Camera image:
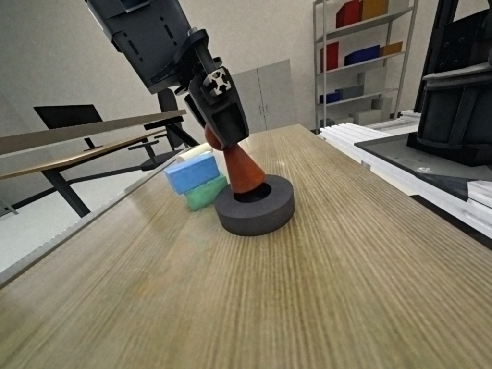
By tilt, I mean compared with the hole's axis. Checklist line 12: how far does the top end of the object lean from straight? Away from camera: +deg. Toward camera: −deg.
-3°

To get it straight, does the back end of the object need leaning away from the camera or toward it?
Away from the camera

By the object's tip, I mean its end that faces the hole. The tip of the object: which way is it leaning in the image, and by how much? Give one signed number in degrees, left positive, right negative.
-13°

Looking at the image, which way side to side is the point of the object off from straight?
Right
